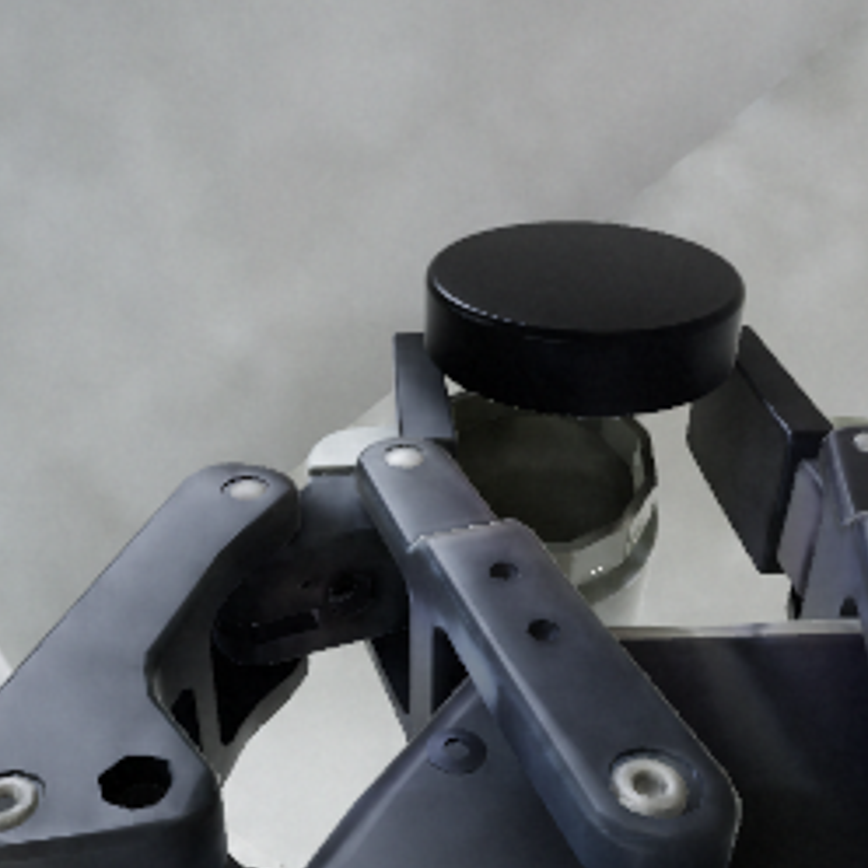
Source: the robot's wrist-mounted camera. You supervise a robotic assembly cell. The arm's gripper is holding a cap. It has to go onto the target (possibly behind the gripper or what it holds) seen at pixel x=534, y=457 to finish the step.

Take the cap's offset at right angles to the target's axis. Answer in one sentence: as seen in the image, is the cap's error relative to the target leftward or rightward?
Its error is rightward.
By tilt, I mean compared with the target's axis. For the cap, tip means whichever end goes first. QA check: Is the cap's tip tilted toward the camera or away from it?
The tip is tilted 18° toward the camera.
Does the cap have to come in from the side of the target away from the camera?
Yes
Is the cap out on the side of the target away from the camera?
Yes
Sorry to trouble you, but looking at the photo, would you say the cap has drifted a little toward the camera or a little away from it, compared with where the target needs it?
away
